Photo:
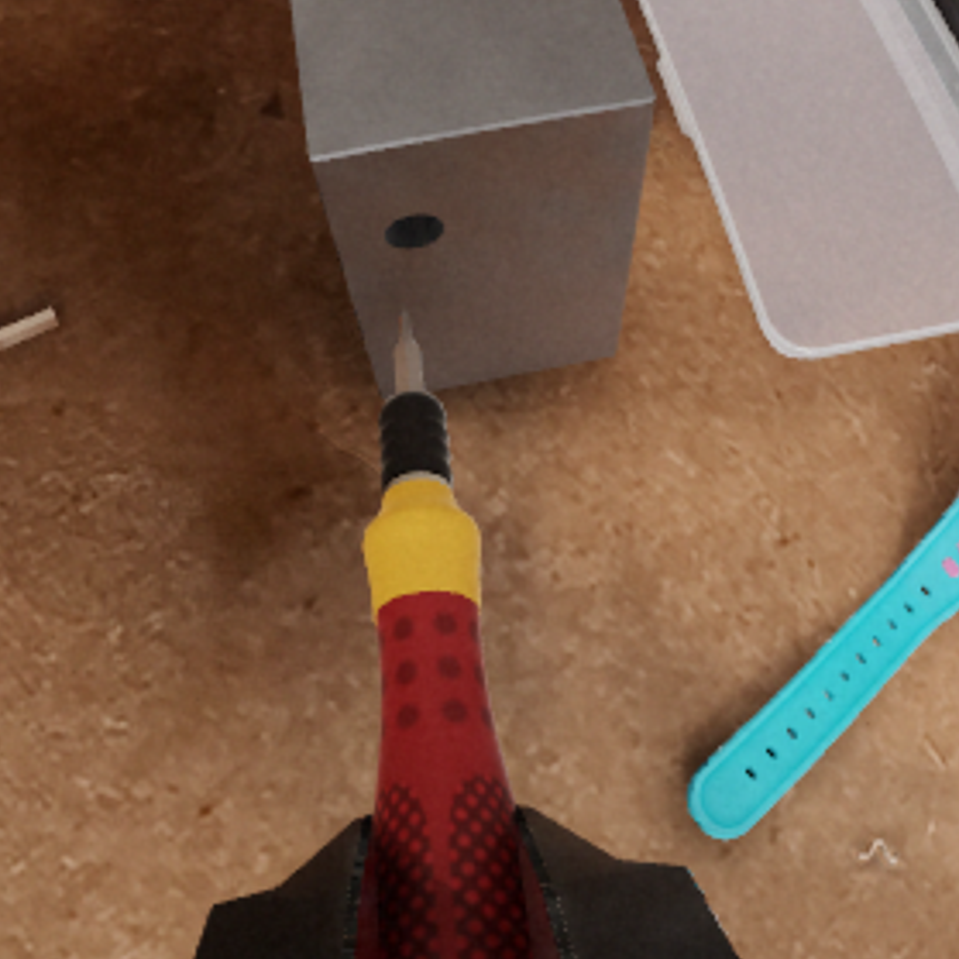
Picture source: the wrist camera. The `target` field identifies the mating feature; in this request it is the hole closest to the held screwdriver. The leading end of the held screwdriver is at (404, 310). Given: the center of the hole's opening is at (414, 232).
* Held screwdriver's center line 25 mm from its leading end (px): (413, 434)
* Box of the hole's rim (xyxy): [384, 214, 444, 248]
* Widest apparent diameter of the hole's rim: 61 px
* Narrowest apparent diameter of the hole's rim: 33 px
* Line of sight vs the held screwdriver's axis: 45.4 degrees
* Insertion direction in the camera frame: [-0.18, -0.86, 0.48]
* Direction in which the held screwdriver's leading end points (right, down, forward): [-0.10, -0.70, 0.70]
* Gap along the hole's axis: 12.3 mm
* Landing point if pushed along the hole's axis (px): (393, 246)
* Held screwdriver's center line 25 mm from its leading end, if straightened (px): (430, 455)
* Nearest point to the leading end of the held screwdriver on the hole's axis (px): (426, 296)

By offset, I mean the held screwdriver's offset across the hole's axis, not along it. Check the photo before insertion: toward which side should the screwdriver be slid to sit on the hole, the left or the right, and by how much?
The right, 3.9 mm

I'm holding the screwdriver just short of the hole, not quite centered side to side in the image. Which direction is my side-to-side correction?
Rightward.

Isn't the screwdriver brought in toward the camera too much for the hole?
No

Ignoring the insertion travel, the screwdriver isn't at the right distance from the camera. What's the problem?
It's too far from the camera.

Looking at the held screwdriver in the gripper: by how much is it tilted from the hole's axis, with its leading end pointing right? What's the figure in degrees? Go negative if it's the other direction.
+4.1

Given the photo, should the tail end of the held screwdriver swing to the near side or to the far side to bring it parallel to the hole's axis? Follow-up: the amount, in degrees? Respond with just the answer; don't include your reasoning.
16.0 degrees to the far side

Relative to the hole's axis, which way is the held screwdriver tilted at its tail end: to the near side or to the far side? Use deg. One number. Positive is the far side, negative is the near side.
-16.0
